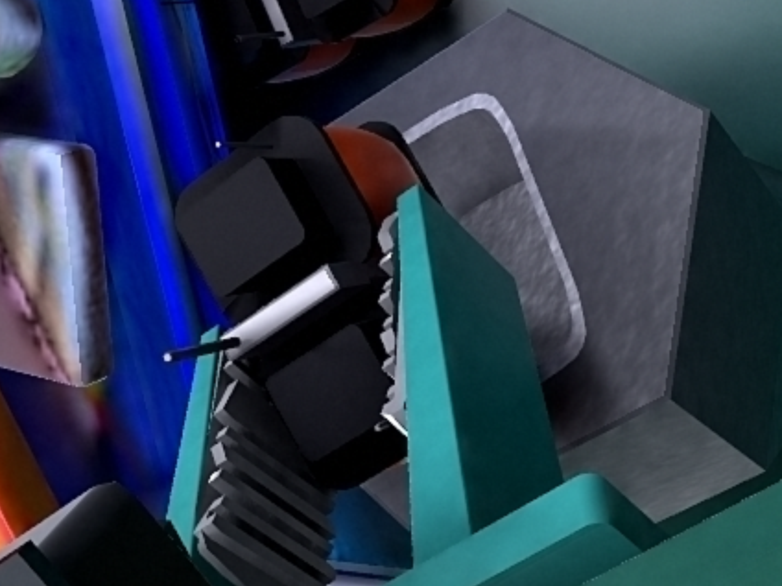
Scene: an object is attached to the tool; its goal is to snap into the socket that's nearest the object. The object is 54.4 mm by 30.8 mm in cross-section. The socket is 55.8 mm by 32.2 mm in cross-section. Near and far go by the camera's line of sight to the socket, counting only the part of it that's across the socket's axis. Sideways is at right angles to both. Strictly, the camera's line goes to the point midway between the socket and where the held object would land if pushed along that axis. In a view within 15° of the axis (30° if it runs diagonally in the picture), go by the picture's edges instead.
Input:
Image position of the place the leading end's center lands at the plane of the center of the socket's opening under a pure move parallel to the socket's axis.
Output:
[435, 311]
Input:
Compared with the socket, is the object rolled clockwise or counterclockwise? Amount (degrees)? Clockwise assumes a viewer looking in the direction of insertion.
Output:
Counterclockwise, 1°
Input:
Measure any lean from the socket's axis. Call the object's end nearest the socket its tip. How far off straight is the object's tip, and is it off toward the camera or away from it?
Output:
21°, away from the camera
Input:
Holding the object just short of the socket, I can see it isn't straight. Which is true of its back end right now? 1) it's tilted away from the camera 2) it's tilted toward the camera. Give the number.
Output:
2
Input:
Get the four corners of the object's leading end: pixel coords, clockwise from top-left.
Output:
[262, 201], [387, 109], [544, 381], [408, 461]
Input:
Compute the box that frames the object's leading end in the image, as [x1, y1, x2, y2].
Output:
[262, 109, 544, 461]
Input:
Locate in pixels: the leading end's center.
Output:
[398, 287]
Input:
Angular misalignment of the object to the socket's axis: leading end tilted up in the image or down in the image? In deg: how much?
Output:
Up, 17°
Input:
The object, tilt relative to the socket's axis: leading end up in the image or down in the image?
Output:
Up
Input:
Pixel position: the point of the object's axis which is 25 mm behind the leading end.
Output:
[328, 301]
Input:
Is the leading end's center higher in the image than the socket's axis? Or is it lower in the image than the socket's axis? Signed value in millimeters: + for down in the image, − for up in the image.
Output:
11
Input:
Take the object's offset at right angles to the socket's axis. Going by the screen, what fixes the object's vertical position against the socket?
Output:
Bring it higher
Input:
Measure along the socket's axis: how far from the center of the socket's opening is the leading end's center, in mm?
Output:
12 mm
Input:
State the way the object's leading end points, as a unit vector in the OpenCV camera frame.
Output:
[0.37, -0.11, 0.92]
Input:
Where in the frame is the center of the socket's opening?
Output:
[460, 253]
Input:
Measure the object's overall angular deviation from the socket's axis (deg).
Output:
27°
